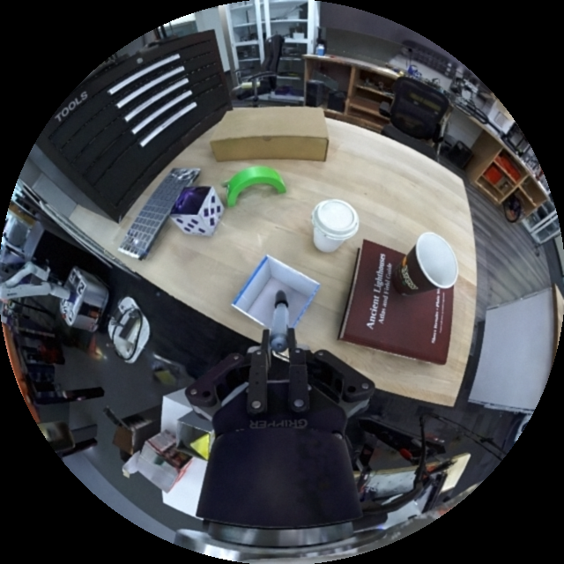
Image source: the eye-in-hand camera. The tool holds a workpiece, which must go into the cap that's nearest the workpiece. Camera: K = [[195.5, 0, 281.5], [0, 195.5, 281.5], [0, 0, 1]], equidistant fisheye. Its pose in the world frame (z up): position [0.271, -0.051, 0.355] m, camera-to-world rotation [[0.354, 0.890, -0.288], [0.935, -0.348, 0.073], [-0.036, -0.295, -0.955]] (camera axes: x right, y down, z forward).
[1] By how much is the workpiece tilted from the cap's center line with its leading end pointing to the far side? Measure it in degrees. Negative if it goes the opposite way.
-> 10
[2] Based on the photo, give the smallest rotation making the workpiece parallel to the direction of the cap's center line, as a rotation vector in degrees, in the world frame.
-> [1, 10, 1]
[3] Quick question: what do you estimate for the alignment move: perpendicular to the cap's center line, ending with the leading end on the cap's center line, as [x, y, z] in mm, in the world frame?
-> [0.2, 0.2, -0.1]
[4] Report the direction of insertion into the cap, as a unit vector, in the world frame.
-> [-0.59, 0.16, -0.79]
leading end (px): [281, 308]
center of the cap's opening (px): [281, 305]
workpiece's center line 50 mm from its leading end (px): [280, 320]
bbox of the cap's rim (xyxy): [276, 300, 287, 310]
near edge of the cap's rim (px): [281, 300]
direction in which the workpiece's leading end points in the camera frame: [0.02, -0.19, 0.98]
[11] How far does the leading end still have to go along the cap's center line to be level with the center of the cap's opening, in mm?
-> Can't tell exactly from this far: about 0 to 18 mm. A closer look would settle it.
